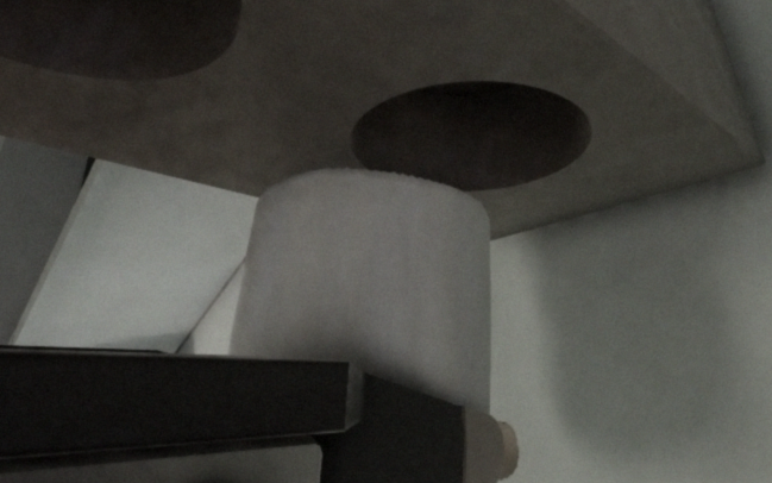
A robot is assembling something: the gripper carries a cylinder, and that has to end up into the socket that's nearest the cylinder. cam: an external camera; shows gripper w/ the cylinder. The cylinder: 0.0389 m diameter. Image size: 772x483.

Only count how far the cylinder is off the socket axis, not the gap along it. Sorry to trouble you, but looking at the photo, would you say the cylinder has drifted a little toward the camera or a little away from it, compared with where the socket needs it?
away
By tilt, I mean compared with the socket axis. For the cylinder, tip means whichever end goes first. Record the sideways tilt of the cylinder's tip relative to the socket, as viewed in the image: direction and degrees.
Right, 3°
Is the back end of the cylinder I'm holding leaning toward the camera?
No.
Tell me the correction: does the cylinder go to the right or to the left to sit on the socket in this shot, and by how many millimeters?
To the right, 16 millimeters
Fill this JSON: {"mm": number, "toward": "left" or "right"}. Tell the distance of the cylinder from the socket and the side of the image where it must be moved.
{"mm": 16, "toward": "right"}
